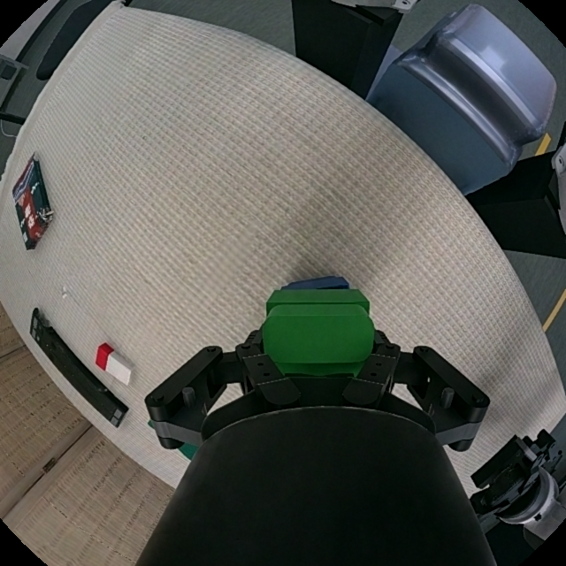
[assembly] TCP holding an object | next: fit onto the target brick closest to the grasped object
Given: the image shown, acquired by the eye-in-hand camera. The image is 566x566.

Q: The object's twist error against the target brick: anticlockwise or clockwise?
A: The twist error is clockwise.
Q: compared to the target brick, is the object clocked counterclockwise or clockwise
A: clockwise
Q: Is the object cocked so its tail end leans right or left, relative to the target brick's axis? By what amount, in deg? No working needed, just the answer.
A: Left, 1°
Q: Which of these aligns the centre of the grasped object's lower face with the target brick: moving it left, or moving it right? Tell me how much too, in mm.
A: Right, 2 mm
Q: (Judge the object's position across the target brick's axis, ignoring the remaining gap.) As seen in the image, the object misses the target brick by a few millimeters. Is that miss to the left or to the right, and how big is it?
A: To the left, 2 mm
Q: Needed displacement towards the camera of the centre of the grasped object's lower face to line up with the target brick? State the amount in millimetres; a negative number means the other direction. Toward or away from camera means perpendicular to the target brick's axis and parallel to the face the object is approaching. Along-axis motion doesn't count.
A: -6
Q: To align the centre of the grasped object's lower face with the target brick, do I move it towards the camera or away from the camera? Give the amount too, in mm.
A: Away, 6 mm
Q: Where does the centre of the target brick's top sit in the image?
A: (318, 322)
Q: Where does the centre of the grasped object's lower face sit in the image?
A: (316, 329)
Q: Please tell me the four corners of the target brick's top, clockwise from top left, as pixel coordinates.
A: (277, 294), (348, 282), (356, 348), (290, 358)
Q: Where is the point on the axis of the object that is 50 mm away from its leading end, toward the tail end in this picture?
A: (317, 360)
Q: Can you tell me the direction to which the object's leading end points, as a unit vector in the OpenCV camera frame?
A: [0.11, -0.19, 0.98]
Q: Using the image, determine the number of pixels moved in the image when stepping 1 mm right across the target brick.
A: 1.1
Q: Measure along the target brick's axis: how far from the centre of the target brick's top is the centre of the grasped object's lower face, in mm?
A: Unclear from this far: roughly 20 to 44 mm. A closer look would help.
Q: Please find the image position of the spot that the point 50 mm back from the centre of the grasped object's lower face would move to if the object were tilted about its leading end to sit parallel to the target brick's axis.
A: (319, 360)
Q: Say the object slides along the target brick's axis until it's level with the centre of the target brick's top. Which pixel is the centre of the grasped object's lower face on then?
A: (315, 316)
